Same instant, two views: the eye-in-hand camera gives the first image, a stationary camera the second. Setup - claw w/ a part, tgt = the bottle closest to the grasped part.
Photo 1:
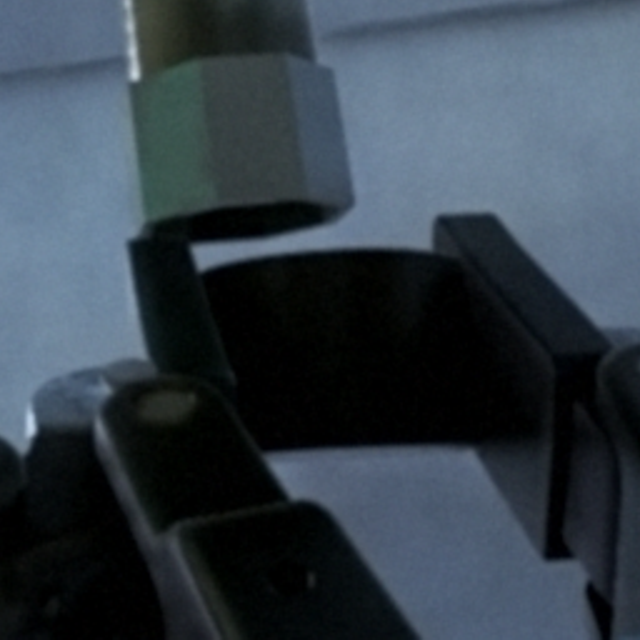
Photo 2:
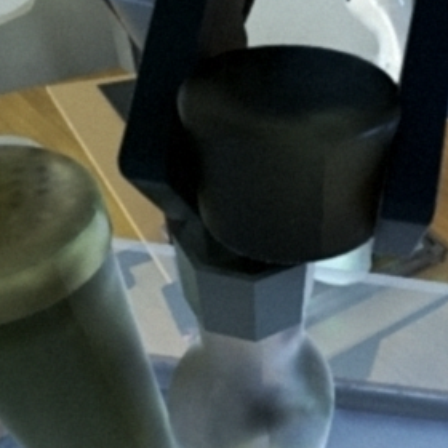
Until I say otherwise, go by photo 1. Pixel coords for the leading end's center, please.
(322, 271)
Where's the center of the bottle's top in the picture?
(243, 224)
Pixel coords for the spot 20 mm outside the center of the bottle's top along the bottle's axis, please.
(269, 402)
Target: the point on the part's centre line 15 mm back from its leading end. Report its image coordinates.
(337, 408)
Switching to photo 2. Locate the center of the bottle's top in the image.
(248, 229)
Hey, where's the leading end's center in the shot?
(295, 203)
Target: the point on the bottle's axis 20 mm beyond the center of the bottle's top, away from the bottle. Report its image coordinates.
(245, 122)
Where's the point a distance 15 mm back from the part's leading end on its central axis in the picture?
(295, 117)
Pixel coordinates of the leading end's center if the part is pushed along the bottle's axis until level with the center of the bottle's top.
(293, 232)
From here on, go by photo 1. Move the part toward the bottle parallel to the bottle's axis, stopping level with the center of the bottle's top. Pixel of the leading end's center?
(313, 214)
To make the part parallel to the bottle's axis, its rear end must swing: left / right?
right
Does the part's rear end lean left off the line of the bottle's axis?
yes
